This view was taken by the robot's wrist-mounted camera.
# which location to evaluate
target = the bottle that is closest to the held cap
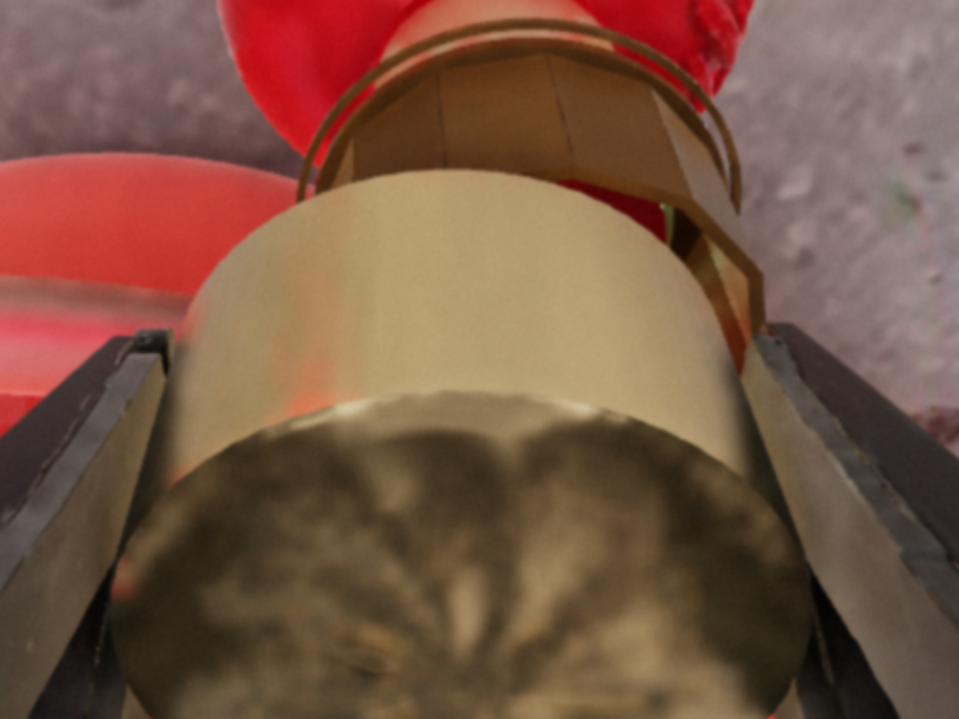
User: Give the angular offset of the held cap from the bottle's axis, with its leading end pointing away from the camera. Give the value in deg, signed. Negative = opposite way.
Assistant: 0

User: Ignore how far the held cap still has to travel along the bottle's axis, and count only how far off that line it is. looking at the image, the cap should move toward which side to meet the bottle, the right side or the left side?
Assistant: the right side

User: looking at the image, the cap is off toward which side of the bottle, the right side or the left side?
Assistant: the left side

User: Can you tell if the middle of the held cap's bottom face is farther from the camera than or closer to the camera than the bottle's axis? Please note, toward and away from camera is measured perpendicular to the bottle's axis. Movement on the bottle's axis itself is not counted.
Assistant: Closer

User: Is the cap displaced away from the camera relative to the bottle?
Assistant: No

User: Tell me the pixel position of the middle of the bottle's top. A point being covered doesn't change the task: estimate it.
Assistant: x=543, y=352

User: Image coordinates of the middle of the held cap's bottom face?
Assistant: x=448, y=387

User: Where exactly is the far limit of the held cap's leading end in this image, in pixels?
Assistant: x=474, y=566

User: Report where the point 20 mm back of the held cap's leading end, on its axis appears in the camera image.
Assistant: x=457, y=615

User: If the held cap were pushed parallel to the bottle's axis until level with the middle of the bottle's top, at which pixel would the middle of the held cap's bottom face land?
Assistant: x=445, y=341

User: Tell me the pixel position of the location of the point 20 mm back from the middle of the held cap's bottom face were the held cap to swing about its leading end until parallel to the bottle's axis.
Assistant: x=463, y=614

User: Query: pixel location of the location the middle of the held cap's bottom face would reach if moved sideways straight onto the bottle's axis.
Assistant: x=551, y=399
